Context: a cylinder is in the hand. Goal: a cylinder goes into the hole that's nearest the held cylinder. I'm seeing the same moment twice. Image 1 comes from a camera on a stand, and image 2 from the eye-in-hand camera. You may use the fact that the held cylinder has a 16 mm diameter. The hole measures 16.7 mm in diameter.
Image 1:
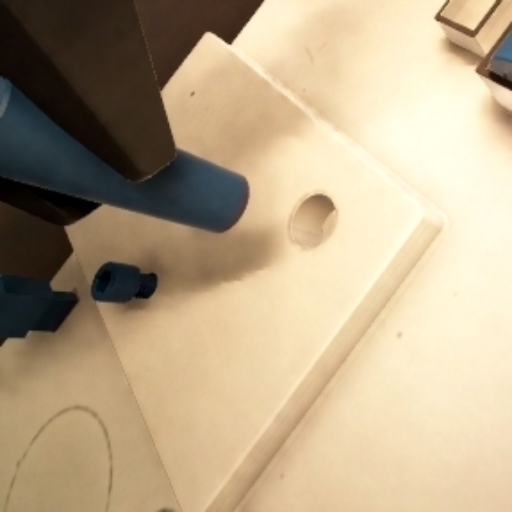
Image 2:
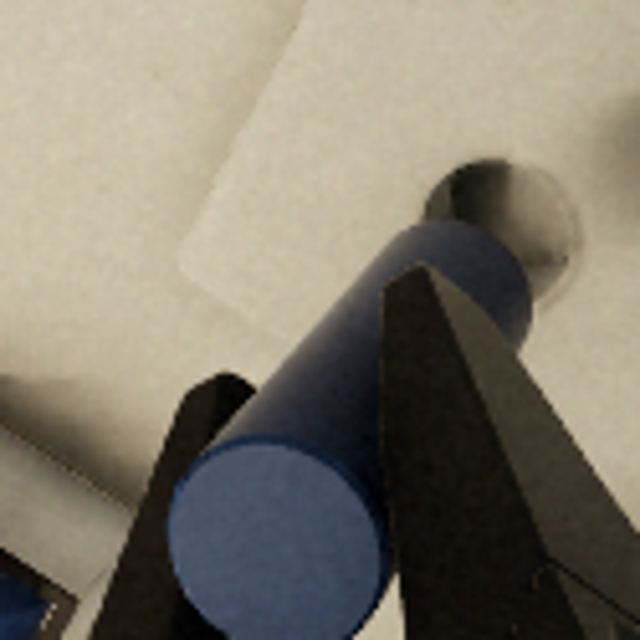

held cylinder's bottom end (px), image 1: (226, 202)
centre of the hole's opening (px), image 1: (312, 220)
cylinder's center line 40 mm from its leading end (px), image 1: (40, 139)
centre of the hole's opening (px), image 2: (495, 235)
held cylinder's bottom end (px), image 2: (450, 300)
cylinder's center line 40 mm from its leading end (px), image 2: (316, 489)
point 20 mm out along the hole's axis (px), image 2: (453, 295)
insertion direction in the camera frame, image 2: [0.23, -0.12, 0.97]
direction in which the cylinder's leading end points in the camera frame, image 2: [0.24, -0.13, 0.96]
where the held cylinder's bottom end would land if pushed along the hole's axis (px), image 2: (512, 212)
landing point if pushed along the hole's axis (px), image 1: (305, 228)
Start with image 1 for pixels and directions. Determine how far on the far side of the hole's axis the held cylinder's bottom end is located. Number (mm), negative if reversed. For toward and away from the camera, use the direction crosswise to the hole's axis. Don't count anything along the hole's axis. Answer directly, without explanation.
1.5
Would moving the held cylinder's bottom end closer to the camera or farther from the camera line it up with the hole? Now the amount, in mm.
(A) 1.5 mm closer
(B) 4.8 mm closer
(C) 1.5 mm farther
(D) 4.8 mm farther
A
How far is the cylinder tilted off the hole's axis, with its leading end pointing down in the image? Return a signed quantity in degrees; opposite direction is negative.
1
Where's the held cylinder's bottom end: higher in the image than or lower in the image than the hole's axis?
lower
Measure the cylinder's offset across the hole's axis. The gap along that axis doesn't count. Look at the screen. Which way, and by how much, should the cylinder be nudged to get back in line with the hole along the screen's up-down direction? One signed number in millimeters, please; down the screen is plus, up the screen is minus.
-3.0 mm
